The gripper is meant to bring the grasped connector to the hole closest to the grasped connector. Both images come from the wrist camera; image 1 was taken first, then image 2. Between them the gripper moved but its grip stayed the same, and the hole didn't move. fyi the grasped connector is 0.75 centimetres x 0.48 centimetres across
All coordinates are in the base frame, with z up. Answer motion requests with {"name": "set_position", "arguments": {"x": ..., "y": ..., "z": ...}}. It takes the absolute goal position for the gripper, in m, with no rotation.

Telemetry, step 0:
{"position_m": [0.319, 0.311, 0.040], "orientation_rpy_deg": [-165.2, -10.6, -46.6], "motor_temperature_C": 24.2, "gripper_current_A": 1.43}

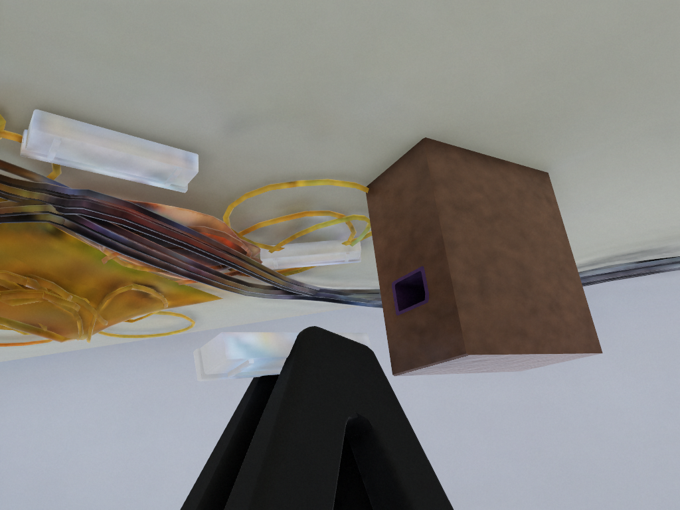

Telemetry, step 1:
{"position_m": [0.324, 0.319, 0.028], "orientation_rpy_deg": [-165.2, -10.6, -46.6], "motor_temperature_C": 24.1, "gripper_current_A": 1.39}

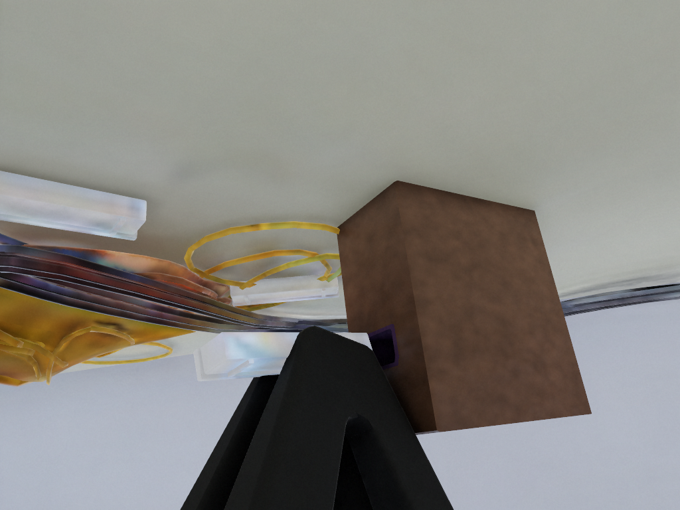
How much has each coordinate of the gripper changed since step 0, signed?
[0.005, 0.008, -0.012]

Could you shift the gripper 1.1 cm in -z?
{"name": "set_position", "arguments": {"x": 0.324, "y": 0.319, "z": 0.017}}

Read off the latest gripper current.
1.39 A
